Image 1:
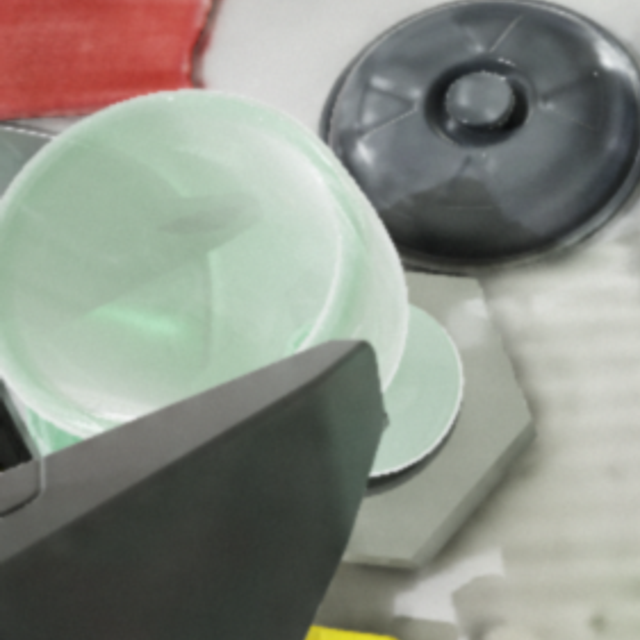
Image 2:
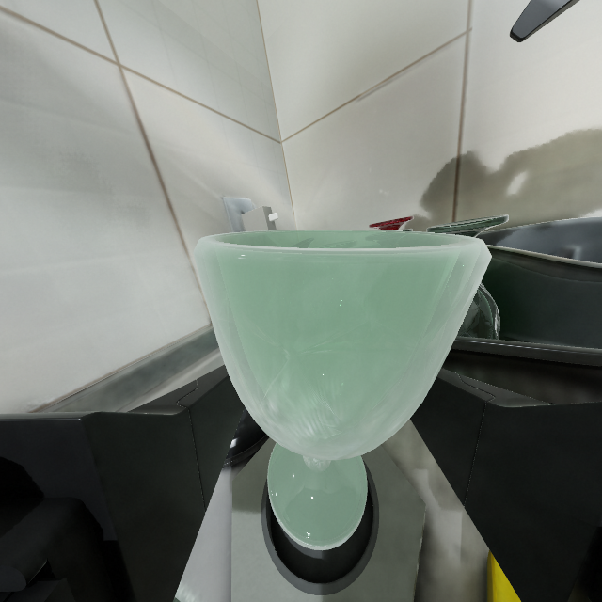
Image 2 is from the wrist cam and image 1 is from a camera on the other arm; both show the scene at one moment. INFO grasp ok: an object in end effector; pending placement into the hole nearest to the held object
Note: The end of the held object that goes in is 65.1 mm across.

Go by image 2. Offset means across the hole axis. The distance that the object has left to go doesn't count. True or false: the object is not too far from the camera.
False
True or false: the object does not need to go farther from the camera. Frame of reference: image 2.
True
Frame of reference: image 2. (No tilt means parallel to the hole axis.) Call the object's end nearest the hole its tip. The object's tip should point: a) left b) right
b
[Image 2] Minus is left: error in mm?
2.1 mm
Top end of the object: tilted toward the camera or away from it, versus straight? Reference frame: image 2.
Toward
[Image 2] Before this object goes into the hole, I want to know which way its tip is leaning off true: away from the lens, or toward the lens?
Away from the lens
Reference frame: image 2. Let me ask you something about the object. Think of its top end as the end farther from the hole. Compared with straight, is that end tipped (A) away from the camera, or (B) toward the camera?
B
